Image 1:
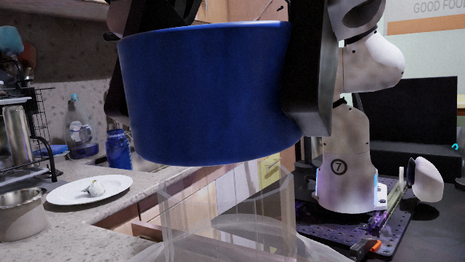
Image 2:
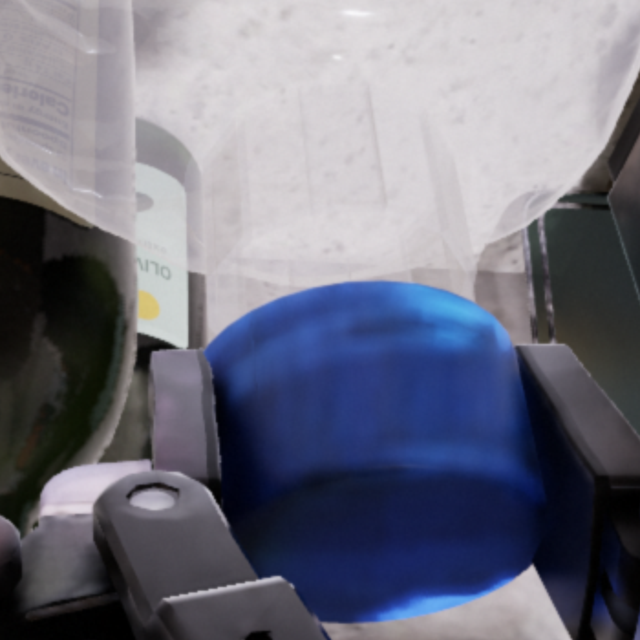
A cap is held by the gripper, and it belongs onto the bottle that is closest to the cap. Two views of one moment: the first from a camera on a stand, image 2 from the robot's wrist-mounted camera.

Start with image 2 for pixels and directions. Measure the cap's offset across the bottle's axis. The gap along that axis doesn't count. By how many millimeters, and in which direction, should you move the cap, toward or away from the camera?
2.5 mm toward the camera

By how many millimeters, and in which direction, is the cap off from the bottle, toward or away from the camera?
2.5 mm away from the camera

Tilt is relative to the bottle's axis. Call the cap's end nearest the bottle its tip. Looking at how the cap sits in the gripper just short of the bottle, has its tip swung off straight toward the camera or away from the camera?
Its tip has swung 3° toward the camera.
